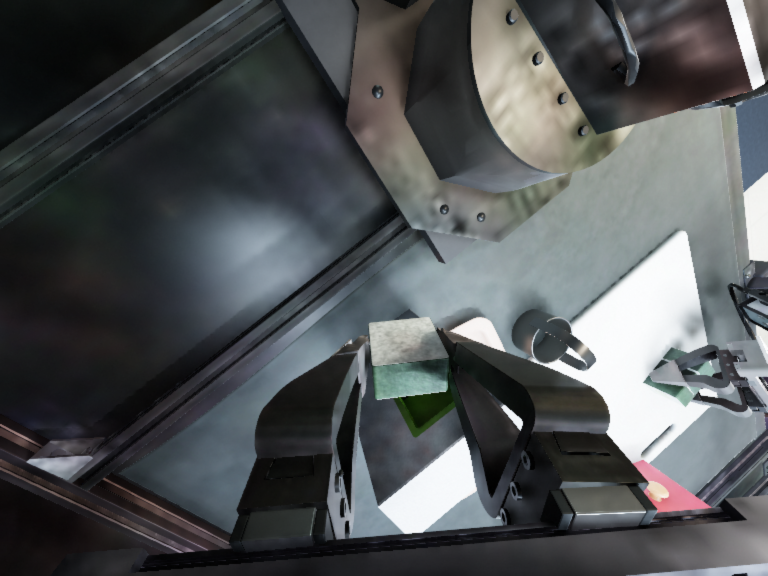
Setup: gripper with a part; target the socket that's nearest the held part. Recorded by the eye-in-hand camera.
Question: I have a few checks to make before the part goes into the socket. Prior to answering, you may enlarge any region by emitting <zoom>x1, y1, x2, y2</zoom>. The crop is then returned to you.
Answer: <zoom>300, 280, 560, 540</zoom>
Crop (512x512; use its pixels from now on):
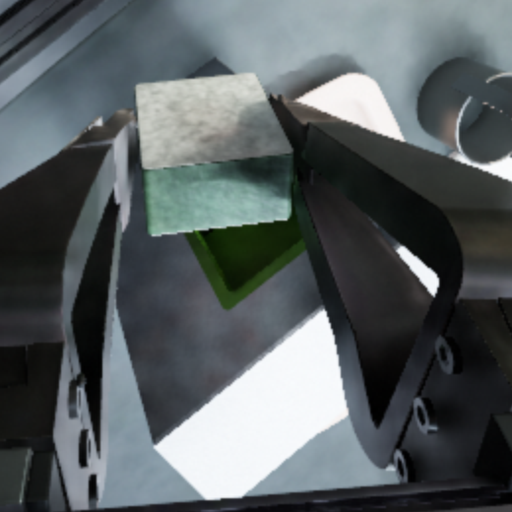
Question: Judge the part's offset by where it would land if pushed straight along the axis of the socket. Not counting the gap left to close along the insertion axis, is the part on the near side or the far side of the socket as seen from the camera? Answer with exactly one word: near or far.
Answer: near
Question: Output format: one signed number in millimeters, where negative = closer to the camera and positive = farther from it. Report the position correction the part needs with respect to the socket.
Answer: 10.4
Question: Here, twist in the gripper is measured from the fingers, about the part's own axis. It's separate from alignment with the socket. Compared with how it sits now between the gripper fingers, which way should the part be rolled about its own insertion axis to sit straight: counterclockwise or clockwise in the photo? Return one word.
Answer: clockwise
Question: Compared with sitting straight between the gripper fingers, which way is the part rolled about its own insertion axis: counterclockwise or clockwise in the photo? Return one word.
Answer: counterclockwise
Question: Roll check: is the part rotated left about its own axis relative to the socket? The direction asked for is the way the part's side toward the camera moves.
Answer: yes
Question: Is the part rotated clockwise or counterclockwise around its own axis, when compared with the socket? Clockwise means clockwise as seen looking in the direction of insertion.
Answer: clockwise
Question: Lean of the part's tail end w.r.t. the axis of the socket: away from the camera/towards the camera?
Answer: towards
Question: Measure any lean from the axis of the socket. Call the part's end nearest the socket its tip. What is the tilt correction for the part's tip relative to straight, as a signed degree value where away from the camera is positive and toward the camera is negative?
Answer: -9°
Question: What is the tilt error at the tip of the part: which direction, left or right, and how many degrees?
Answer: Left, 25°
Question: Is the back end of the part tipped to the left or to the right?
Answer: right
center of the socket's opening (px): [253, 214]
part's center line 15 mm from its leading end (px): [205, 133]
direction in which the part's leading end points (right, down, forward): [0.06, 0.91, 0.41]
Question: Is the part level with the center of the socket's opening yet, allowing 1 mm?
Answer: no
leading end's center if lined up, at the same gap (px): [209, 148]
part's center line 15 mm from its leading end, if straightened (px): [180, 139]
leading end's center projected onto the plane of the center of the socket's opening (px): [253, 244]
